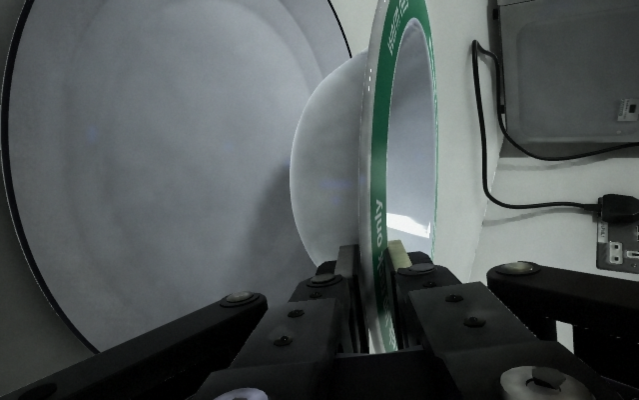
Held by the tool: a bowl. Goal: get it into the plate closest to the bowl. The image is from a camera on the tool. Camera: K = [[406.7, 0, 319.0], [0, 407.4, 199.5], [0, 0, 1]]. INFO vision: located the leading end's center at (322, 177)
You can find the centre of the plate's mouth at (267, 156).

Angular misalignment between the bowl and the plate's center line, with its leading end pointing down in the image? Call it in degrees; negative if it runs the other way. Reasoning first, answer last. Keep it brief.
Leading end at (322, 177)
30 mm back along its center line: (383, 177)
If it were straight, that would be at (379, 179)
The difference has a component of 1.2 px up in the image
At about 2.24 px/mm, that's 1.2 / 2.24 = 0.5 mm
Its rear end leans asin(0.5 / 30) = 1° that way, so its leading end points down in the image
Answer: 1
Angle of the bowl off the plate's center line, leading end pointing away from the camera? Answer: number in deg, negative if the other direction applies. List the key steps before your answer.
If it were straight, the bowl would be seen about 58° from end-on
It's seen about 68° from end-on
Its rear end leans 68 - 58 = 10° away from the camera, so its leading end points towards the camera
Answer: -10
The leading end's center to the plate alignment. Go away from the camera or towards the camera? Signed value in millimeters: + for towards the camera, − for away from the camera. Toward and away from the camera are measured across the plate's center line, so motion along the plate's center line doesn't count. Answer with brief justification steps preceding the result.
Leading end at (322, 177), plate at (267, 156)
Gap along the axis ≈ 12.2 mm
Pushed straight in, it lands at (301, 176)
Its miss has a component of 34.5 px away from the camera
Scale that way ≈ 1.29 px/mm
Offset = 34.5 / 1.29 = 26.7 mm
Answer: 26.7
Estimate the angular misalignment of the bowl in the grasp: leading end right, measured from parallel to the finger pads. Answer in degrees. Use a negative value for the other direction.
-72
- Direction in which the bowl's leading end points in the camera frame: [-0.93, -0.03, 0.38]
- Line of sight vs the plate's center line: 50 degrees
